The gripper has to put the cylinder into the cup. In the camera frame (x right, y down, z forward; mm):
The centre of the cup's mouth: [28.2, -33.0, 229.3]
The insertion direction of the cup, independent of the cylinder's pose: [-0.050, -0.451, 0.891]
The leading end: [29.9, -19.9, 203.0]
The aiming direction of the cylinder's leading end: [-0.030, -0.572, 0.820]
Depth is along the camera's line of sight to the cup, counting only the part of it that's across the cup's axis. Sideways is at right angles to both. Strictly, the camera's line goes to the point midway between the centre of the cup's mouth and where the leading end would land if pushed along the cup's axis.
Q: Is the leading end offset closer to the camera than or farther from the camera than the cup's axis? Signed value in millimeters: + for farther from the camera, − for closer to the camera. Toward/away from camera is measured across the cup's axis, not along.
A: -0.1
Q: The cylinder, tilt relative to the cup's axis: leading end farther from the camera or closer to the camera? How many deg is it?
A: Closer, 7°
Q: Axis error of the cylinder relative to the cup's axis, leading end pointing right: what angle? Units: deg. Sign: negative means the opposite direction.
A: 5
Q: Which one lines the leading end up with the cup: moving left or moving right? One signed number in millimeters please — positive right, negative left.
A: -0.3
